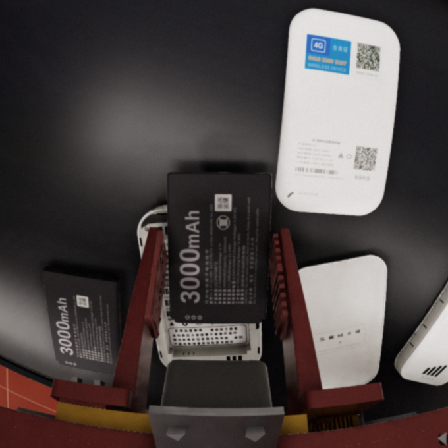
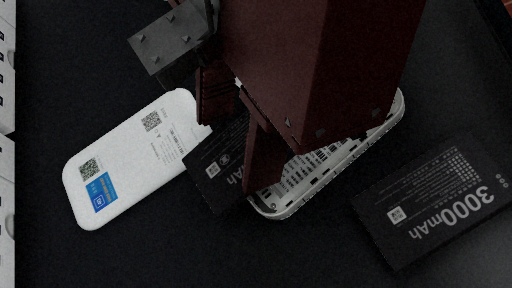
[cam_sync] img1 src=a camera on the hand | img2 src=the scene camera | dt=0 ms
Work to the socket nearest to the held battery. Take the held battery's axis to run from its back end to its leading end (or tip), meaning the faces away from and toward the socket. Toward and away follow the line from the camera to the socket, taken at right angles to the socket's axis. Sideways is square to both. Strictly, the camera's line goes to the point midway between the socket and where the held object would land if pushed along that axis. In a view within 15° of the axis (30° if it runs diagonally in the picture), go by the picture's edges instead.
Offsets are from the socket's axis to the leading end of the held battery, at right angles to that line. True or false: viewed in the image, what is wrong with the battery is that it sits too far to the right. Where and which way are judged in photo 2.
False
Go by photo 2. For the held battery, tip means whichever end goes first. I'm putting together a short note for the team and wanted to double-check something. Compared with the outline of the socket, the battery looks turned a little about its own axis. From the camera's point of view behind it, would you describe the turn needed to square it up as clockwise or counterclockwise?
Counterclockwise
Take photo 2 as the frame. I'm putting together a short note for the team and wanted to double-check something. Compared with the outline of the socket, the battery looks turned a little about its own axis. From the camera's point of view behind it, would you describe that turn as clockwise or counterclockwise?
Clockwise
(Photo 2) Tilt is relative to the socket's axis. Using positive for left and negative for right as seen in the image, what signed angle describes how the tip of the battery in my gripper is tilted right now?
-7.4°
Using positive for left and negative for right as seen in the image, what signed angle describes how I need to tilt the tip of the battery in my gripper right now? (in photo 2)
7.4°
